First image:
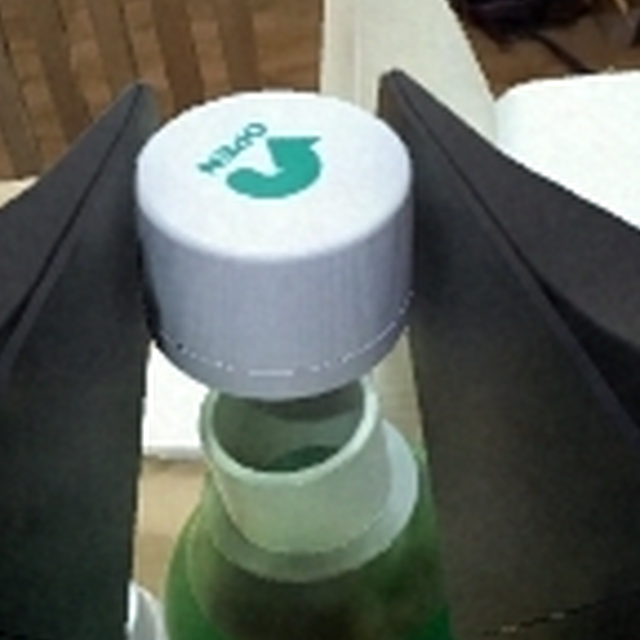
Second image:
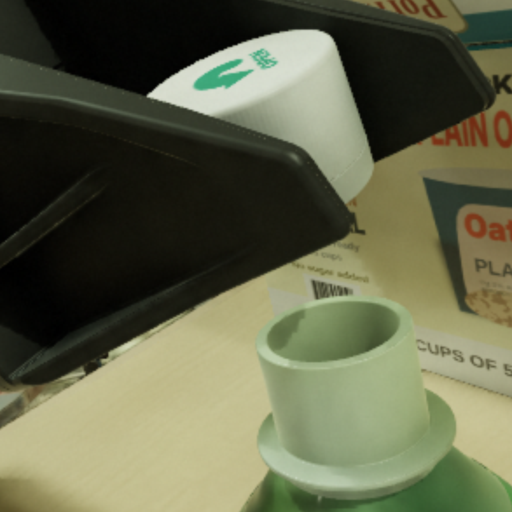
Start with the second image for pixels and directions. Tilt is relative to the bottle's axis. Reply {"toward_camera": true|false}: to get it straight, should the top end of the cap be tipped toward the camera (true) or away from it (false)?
{"toward_camera": false}
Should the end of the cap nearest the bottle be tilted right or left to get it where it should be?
left
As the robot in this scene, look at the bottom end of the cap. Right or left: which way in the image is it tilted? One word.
right
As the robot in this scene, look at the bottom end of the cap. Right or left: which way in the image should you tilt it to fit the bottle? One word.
left
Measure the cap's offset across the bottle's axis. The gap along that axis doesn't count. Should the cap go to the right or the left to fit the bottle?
It should go to the right.
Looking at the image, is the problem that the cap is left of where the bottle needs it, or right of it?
It's left of it.
